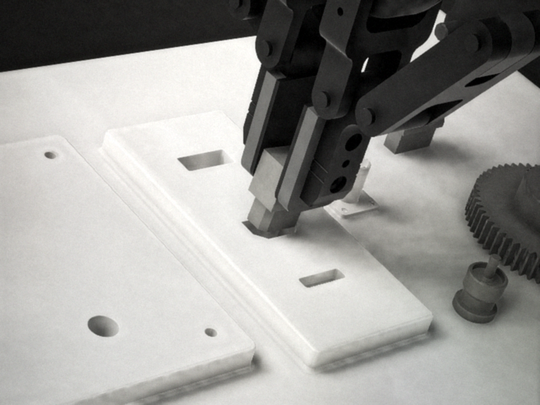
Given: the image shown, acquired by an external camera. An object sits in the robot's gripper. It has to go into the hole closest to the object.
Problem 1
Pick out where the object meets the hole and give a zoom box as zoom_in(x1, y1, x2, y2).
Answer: zoom_in(230, 160, 350, 280)
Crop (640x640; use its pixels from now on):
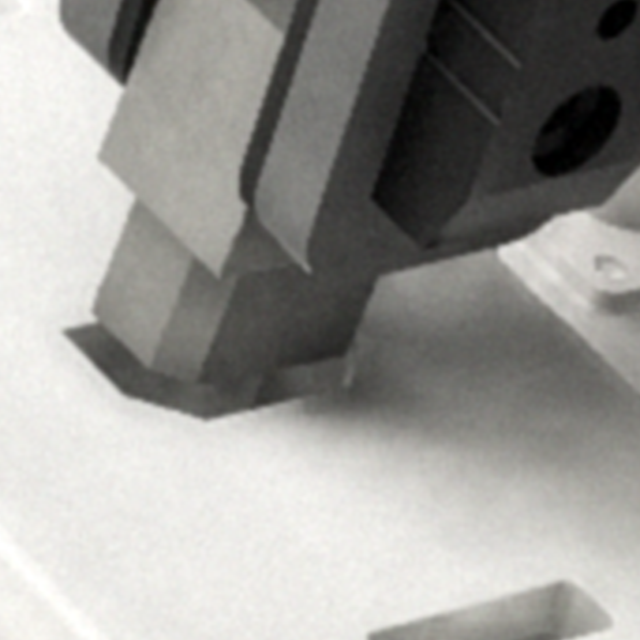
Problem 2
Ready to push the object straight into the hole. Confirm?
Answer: Not yet. Tilt the object's rear end 3 degrees left and 3 degrees towards the camera, pivoting on its leading end. Then slide it straight in.
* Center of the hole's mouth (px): (229,349)
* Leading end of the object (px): (230,331)
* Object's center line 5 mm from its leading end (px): (257,264)
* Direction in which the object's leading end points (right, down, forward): [-0.33, 0.80, 0.50]
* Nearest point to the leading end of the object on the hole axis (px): (234,334)
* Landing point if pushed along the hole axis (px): (225,346)
